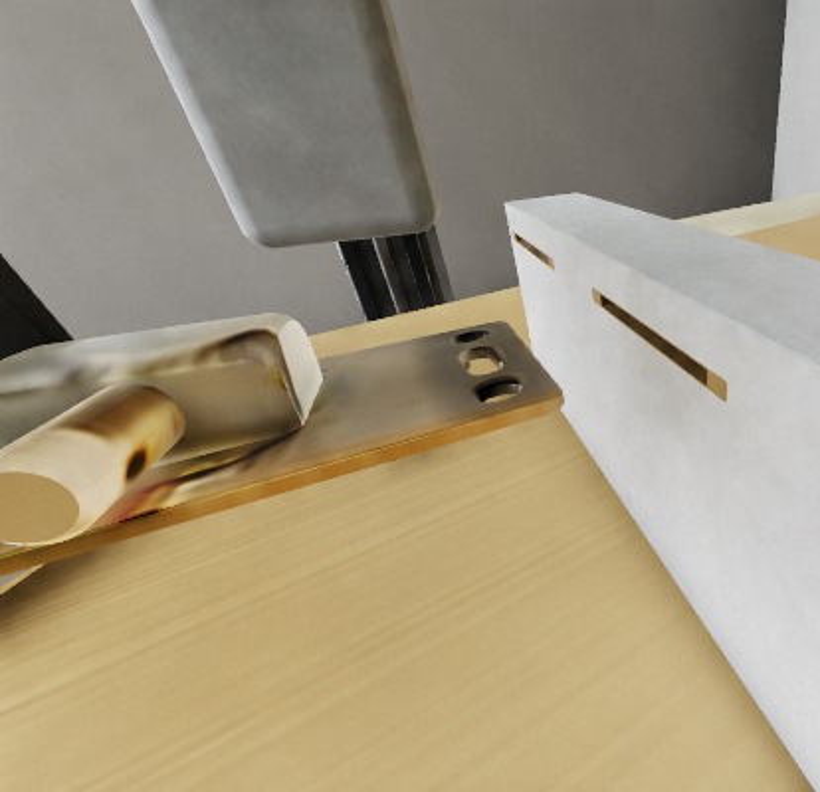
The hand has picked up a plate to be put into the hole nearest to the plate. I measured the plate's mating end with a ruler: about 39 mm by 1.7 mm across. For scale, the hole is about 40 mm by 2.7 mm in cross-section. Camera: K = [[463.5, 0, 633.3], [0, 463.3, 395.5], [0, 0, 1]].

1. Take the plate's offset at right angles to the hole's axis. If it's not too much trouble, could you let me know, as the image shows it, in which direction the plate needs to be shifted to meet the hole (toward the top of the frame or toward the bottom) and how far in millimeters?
Toward the bottom of the frame, 1.0 mm
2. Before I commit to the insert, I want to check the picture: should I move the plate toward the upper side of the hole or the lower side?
Move it toward the lower side in the picture.
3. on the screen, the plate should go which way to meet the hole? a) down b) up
a
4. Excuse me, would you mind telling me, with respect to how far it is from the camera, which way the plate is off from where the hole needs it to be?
Too near the camera
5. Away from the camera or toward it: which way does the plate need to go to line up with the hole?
away
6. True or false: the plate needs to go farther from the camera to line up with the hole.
True
